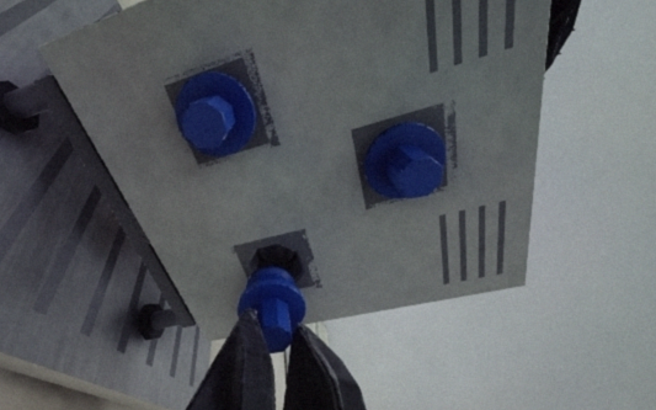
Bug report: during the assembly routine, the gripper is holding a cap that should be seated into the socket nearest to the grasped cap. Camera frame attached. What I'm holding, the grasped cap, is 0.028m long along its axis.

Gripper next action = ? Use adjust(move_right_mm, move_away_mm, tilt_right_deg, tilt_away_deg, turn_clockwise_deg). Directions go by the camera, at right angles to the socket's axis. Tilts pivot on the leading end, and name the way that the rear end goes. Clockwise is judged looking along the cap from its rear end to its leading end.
adjust(1.3, -5.7, -5, 4, 0)
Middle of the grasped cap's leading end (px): (270, 283)
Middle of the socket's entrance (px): (275, 267)
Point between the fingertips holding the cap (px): (269, 320)
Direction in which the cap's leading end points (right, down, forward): [-0.04, -0.43, 0.90]
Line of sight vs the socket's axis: 37°
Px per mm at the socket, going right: 2.7
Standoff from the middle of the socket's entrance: 2 mm
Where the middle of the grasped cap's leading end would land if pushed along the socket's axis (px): (270, 279)
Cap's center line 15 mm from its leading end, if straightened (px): (267, 312)
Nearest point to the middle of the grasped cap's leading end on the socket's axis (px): (274, 271)
